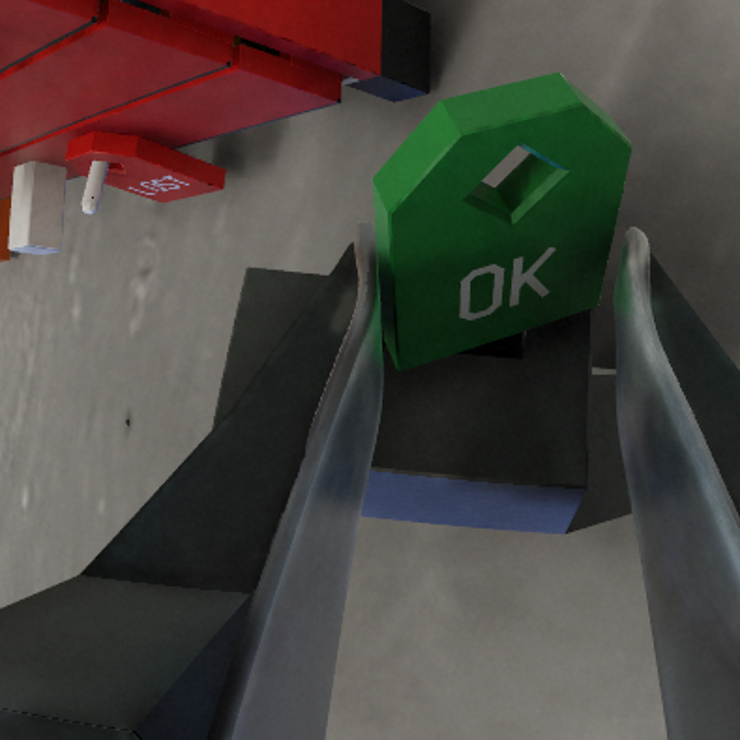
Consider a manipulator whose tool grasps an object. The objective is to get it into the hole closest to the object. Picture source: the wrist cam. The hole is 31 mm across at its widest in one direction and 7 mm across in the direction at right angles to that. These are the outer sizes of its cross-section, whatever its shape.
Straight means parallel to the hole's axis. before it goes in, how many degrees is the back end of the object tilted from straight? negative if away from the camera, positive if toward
-11°
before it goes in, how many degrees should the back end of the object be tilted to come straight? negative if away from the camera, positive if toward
+11°
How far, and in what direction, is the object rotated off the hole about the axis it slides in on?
28 degrees counterclockwise
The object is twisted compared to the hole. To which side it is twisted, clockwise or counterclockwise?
Counterclockwise
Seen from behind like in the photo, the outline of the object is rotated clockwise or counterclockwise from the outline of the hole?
counterclockwise
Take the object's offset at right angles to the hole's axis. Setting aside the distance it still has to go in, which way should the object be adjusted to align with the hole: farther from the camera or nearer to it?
Farther
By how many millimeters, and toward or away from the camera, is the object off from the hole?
1.8 mm toward the camera.
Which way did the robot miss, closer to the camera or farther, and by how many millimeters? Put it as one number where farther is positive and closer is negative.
-1.8 mm
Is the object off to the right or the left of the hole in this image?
The right
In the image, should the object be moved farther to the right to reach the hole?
No
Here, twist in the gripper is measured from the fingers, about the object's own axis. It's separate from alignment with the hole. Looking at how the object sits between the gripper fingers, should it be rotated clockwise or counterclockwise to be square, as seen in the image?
Clockwise
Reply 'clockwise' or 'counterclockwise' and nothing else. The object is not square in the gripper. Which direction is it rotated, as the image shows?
counterclockwise
